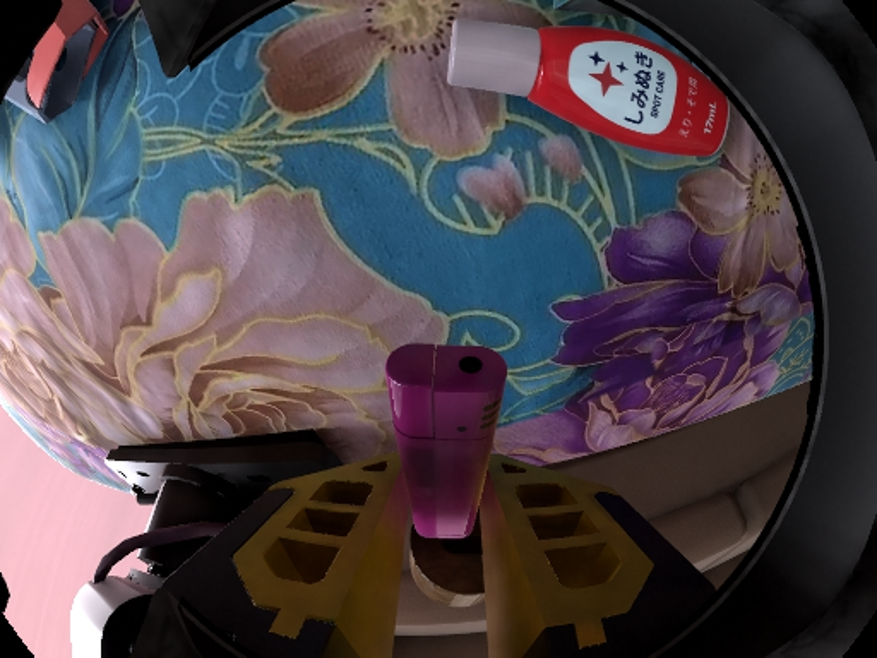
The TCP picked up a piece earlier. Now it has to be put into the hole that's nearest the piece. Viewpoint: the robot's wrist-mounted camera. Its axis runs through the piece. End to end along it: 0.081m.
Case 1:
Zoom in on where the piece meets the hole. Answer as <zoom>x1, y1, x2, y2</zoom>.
<zoom>340, 390, 550, 600</zoom>
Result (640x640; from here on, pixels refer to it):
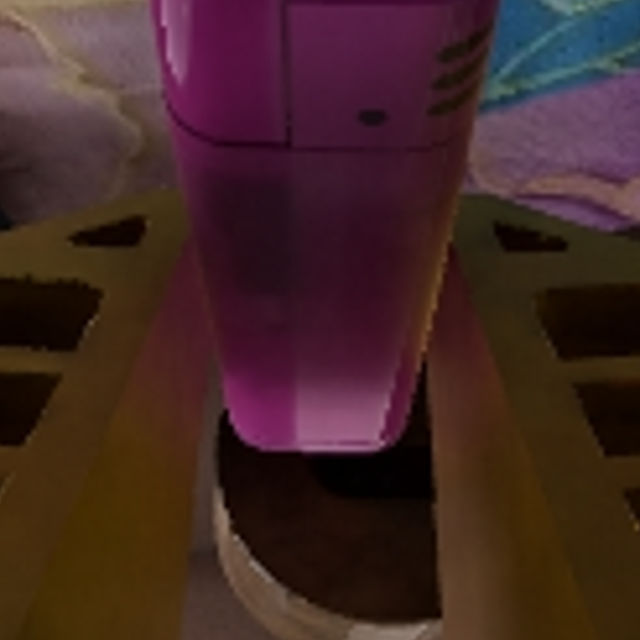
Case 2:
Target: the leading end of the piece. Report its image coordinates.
x=318, y=411
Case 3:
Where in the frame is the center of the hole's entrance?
x=394, y=456
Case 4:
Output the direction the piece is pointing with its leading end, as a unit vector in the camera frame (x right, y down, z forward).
[0.01, 0.76, 0.65]
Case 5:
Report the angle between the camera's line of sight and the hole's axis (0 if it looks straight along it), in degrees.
20
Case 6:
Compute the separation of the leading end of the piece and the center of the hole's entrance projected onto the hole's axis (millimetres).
9.9
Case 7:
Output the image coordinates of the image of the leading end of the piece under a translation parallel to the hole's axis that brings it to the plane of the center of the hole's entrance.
x=312, y=439
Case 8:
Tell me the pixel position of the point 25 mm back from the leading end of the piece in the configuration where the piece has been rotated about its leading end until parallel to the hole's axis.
x=337, y=321
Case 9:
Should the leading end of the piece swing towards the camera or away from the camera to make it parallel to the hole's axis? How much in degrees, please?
3° towards
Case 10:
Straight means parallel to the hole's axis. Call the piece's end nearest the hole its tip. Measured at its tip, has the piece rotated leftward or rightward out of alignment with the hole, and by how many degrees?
Rightward, 3°
